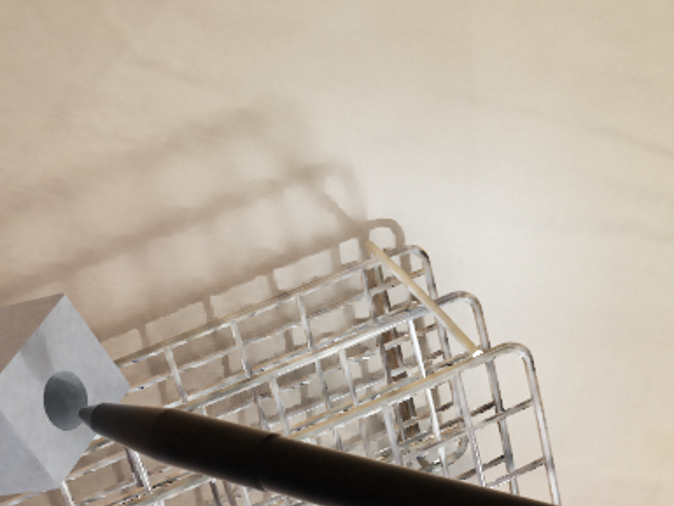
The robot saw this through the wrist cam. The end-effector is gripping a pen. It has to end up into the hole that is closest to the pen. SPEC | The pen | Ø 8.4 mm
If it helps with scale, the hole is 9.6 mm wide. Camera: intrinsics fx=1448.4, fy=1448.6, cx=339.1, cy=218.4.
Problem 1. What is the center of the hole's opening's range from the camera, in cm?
23.7 cm
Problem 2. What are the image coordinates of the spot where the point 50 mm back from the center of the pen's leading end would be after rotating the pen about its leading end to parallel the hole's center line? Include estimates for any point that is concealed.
(335, 373)
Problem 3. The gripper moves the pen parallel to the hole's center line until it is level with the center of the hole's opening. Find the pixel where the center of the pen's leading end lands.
(64, 416)
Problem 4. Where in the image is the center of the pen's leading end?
(82, 413)
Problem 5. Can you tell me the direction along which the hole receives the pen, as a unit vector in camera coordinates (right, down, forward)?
[-0.80, 0.19, 0.57]
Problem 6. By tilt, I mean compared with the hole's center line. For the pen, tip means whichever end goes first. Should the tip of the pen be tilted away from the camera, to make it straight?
No
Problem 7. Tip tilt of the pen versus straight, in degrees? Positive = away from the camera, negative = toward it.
+4.8°
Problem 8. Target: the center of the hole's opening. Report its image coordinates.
(65, 400)
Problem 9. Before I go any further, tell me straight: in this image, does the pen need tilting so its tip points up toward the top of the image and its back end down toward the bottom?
No
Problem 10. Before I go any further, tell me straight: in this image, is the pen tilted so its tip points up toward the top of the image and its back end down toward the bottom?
Yes
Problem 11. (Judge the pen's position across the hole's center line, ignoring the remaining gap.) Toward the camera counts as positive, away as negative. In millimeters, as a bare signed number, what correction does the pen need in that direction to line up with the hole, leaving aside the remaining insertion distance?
-0.9
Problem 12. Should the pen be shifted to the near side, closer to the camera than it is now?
No
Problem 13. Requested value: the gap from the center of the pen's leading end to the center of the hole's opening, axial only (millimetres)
4.1 mm
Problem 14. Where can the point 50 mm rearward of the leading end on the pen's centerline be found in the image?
(321, 478)
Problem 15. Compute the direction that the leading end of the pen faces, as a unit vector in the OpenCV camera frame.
[-0.76, -0.09, 0.64]
